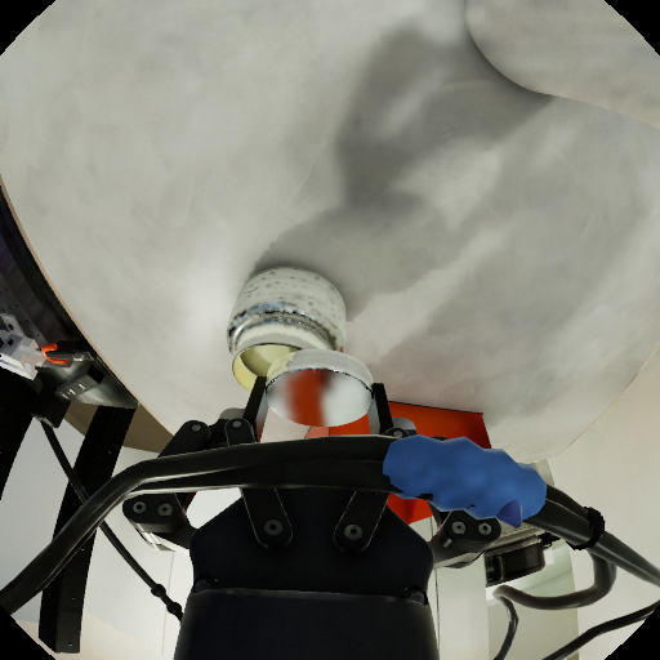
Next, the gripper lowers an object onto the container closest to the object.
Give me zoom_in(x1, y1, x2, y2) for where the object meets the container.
zoom_in(180, 240, 440, 500)
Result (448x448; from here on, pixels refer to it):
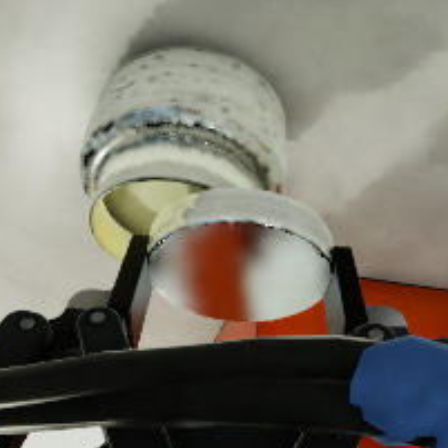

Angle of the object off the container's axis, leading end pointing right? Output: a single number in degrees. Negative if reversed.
1

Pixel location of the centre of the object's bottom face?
[240, 248]

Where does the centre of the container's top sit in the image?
[171, 236]

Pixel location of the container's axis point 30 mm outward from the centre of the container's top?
[160, 312]

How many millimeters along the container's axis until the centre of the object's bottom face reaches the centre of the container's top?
1 mm

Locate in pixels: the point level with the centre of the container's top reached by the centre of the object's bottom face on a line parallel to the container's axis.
[241, 244]
